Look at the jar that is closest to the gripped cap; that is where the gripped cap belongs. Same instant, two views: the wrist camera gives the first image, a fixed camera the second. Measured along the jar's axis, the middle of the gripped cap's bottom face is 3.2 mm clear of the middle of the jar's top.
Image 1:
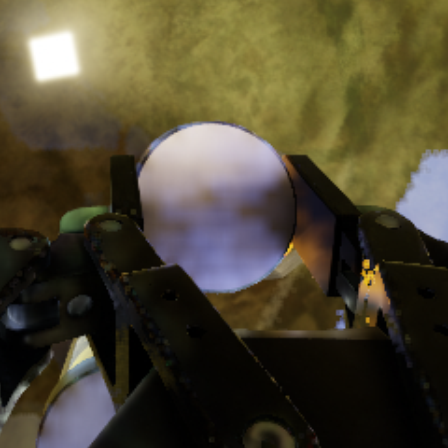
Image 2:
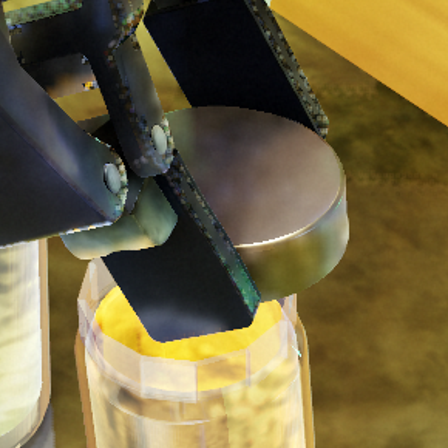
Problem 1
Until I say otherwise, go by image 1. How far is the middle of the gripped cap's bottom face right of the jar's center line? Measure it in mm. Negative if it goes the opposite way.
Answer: -14.8
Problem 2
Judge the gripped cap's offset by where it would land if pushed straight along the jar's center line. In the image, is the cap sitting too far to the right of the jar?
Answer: No
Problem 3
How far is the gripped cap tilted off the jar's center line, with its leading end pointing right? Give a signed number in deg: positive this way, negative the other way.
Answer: 3
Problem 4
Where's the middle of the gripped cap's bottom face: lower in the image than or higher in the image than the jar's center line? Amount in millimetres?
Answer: 3.0 mm higher
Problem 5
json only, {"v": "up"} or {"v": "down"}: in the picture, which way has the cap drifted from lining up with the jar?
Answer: {"v": "up"}
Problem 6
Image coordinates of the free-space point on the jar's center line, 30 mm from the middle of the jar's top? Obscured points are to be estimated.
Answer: (288, 217)
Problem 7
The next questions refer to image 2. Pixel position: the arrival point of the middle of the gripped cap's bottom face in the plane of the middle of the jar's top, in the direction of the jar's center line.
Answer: (224, 242)
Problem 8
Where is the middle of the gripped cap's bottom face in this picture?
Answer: (224, 229)
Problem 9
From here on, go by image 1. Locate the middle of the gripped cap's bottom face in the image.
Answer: (206, 201)
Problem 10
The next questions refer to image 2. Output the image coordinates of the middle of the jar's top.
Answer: (186, 290)
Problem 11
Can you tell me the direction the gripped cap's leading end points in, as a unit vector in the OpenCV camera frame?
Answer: [-0.01, 0.82, 0.57]
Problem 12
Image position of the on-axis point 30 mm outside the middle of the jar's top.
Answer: (184, 164)
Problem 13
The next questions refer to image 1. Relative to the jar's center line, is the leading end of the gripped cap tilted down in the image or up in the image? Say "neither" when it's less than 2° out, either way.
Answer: neither
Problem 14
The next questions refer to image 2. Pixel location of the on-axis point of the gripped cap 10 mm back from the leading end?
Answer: (225, 186)
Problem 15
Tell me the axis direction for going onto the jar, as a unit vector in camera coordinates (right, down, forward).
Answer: [0.01, 0.79, 0.62]
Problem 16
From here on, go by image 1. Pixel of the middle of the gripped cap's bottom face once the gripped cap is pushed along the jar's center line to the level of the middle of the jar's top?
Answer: (204, 201)
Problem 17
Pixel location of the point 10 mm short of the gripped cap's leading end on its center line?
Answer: (211, 202)
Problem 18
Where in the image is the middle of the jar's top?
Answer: (254, 211)
